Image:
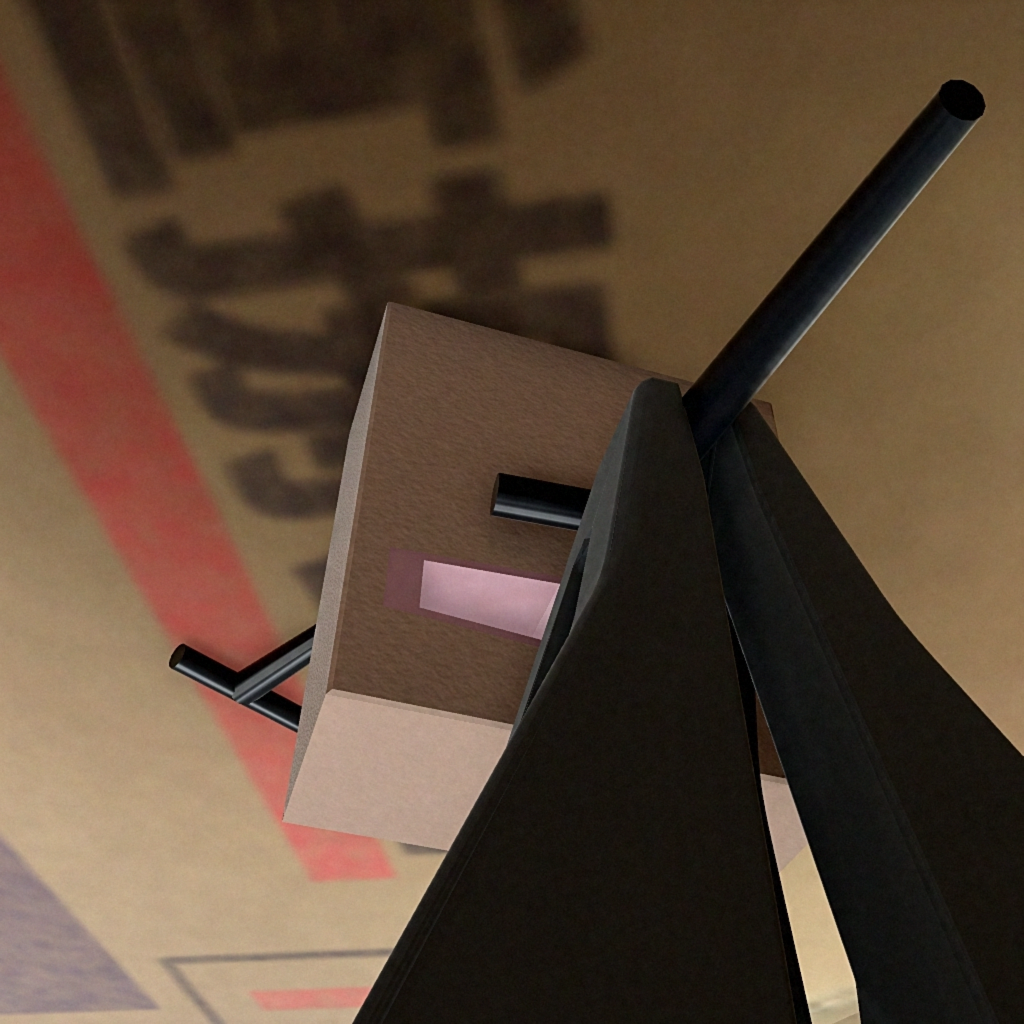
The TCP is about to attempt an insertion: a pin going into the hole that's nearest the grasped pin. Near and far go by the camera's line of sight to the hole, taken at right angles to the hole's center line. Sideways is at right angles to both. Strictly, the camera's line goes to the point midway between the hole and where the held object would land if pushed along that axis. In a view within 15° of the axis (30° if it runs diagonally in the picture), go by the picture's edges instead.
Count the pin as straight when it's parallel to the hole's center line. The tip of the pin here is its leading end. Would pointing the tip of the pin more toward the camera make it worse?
No

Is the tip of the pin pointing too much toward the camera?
No

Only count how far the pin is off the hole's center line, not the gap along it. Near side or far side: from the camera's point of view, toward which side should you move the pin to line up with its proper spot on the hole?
Near side

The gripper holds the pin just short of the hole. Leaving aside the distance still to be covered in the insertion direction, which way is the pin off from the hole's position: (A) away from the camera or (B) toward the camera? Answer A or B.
A

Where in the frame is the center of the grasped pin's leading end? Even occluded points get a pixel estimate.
(613, 524)

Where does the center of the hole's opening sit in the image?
(559, 613)

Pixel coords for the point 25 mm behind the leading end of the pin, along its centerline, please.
(686, 435)

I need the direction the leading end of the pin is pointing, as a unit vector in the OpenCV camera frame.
[-0.19, 0.33, 0.92]

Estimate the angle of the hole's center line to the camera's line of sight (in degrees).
44

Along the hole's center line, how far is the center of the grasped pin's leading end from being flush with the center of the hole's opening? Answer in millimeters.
4.2 mm

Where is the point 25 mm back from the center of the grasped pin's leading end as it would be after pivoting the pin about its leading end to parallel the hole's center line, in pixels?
(706, 353)

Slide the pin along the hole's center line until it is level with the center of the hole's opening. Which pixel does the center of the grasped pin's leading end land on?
(600, 548)
